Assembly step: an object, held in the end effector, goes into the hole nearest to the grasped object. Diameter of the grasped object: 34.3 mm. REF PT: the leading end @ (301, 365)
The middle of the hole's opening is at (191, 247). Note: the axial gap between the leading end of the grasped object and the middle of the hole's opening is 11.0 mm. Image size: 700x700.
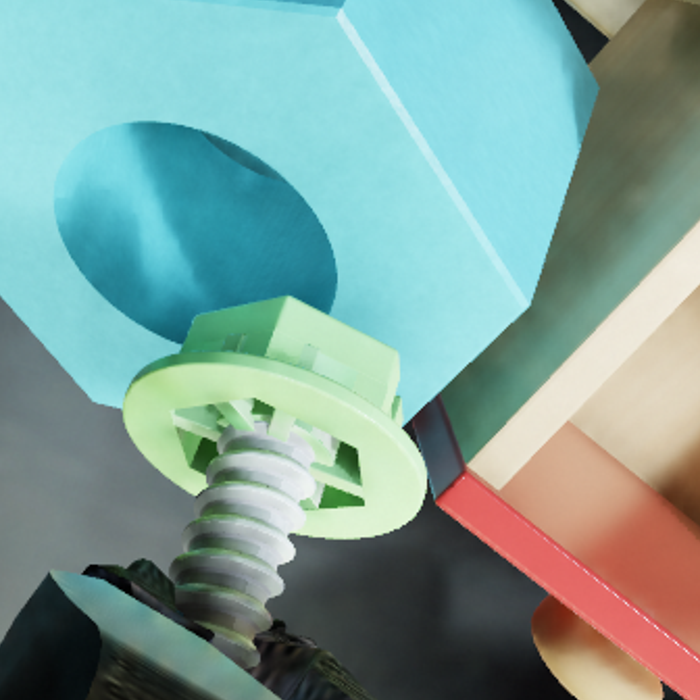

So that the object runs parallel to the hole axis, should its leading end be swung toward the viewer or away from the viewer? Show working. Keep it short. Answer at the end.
If it were straight, the object would be seen about 51° from end-on
It's seen about 58° from end-on
Its back end leans 58 - 51 = 7° away from the viewer, so its leading end points toward the viewer
So: away

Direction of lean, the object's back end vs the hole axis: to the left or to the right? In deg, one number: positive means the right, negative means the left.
5
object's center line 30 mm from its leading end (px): (218, 599)
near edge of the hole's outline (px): (236, 144)
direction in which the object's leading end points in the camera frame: [0.33, -0.79, 0.53]
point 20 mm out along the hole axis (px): (123, 362)
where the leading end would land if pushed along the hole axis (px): (331, 300)
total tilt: 9 deg
